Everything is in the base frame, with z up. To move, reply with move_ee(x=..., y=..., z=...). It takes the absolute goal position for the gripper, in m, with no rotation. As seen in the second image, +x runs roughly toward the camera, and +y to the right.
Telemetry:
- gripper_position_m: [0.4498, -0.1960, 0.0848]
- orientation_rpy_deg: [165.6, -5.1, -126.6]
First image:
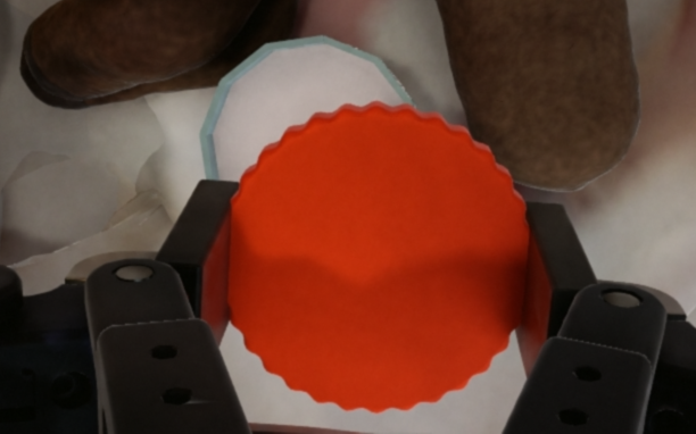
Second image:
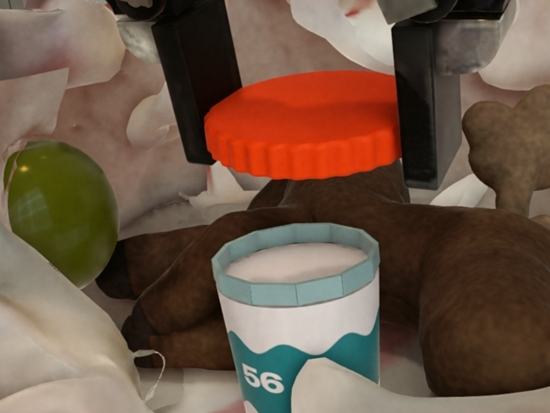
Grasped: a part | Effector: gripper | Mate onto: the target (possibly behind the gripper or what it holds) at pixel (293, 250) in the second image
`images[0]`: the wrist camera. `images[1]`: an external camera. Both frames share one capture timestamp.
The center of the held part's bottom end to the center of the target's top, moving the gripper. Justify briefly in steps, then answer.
Now at [0.4498, -0.1960, 0.0848]
Move by [-0.0226, -0.0054, -0.0366]
x: 0.4498 - 0.0226 = 0.4272
y: -0.1960 - 0.0054 = -0.2014
z: 0.0848 - 0.0366 = 0.0482
Answer: move_ee(x=0.4272, y=-0.2014, z=0.0482)
